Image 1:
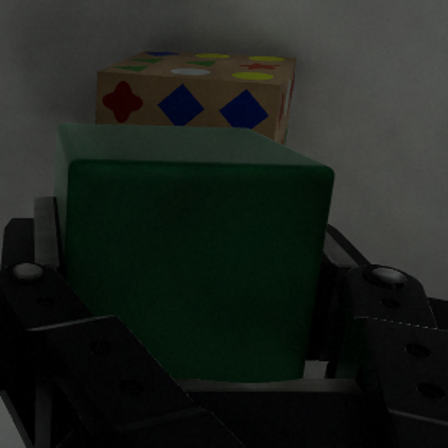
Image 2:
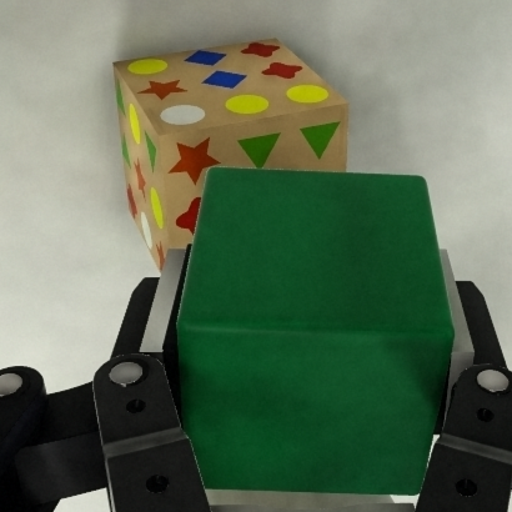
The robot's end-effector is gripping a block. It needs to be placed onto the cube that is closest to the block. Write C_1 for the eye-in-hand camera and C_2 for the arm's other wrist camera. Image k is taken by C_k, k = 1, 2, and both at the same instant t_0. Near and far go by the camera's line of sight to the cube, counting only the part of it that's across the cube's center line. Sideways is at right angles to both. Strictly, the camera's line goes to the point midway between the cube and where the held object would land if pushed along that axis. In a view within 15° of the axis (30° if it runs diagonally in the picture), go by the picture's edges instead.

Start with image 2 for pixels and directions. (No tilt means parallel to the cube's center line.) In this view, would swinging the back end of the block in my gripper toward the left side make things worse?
Yes
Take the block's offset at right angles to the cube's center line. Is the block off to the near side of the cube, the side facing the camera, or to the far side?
near
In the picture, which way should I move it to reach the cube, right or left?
left
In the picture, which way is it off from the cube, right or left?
right
